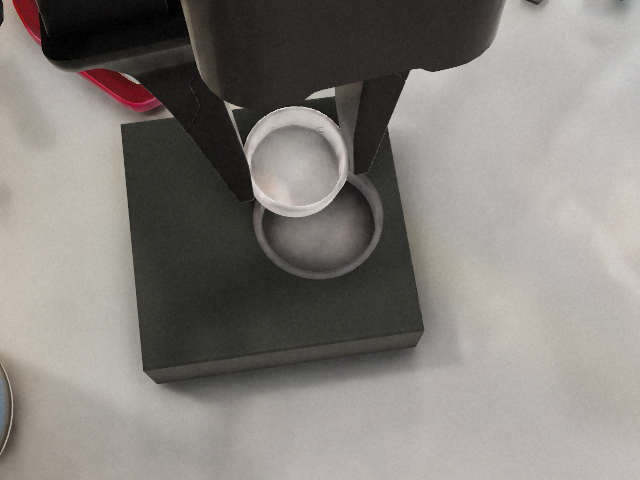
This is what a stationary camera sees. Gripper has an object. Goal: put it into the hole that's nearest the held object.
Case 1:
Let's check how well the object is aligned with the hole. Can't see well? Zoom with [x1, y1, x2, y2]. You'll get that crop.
[160, 20, 500, 360]
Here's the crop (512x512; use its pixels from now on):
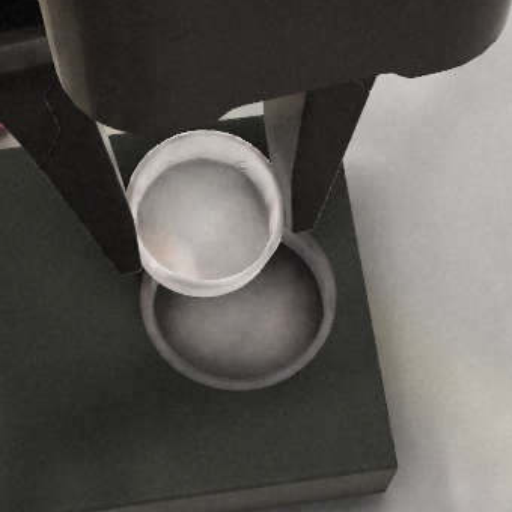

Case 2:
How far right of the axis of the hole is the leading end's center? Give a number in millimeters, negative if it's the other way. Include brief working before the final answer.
Leading end at (202, 225), hole at (238, 295)
Gap along the axis ≈ 6.9 mm
Pushed straight in, it lands at (203, 238)
Its miss has a component of 33.0 px left
Scale that way ≈ 5.31 px/mm
Offset = 33.0 / 5.31 = 6.2 mm
Answer: -6.2

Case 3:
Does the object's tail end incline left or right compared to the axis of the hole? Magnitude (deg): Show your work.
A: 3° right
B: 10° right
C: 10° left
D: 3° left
Leading end at (202, 225)
10 mm back along its center line: (204, 213)
If it were straight, that would be at (201, 204)
The difference has a component of 3.0 px right
At about 5.61 px/mm, that's 3.0 / 5.61 = 0.5 mm
Its tail end leans asin(0.5 / 10) = 3° that way, so its leading end points left
Answer: A

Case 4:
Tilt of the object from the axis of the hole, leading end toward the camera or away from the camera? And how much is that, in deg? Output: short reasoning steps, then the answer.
Leading end at (202, 225)
10 mm back along its center line: (204, 213)
If it were straight, that would be at (201, 204)
The difference has a component of 8.7 px toward the camera
At about 5.22 px/mm, that's 8.7 / 5.22 = 1.7 mm
Its tail end leans asin(1.7 / 10) = 10° that way, so its leading end points away from the camera
Answer: 10° away

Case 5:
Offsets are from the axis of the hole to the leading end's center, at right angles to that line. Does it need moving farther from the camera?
No.

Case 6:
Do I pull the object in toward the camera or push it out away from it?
Pull it in toward the camera, 11.6 mm.

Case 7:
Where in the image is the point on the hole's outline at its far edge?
(235, 213)

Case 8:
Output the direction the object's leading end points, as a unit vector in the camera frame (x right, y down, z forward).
[-0.06, 0.13, 0.99]

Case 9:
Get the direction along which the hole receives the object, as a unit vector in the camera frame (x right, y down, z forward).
[0.00, 0.29, 0.96]

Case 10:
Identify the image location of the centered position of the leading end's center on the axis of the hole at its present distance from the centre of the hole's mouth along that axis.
(238, 283)
